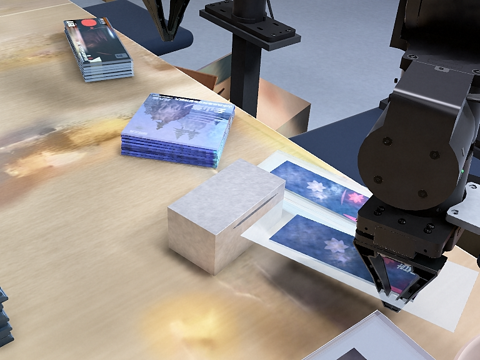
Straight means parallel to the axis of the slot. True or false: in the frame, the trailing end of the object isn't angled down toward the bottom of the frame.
True
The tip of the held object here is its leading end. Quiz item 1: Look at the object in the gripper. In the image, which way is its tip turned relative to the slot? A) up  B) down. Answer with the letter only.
B
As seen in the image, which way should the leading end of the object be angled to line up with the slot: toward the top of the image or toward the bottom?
top
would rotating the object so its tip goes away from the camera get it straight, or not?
no
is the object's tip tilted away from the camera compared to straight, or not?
yes
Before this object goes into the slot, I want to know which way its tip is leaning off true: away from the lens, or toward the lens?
Away from the lens
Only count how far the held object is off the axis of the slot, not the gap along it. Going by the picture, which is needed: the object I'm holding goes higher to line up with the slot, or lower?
higher
